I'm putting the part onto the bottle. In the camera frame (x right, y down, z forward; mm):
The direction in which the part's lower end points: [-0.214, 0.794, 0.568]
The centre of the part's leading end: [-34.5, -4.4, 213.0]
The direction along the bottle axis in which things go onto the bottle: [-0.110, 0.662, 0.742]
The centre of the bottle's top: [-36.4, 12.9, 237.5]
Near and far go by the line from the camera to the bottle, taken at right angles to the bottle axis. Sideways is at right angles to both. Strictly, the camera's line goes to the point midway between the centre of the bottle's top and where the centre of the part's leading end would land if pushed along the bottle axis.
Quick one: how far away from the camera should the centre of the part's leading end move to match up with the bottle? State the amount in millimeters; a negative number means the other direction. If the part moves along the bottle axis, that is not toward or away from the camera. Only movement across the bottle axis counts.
3.2
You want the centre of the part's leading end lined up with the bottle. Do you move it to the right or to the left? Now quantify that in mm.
1.8 mm right
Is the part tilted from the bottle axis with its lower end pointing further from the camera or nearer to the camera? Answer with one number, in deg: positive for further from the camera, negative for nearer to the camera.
-12
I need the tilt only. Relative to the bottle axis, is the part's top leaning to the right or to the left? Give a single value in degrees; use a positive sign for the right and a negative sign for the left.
8
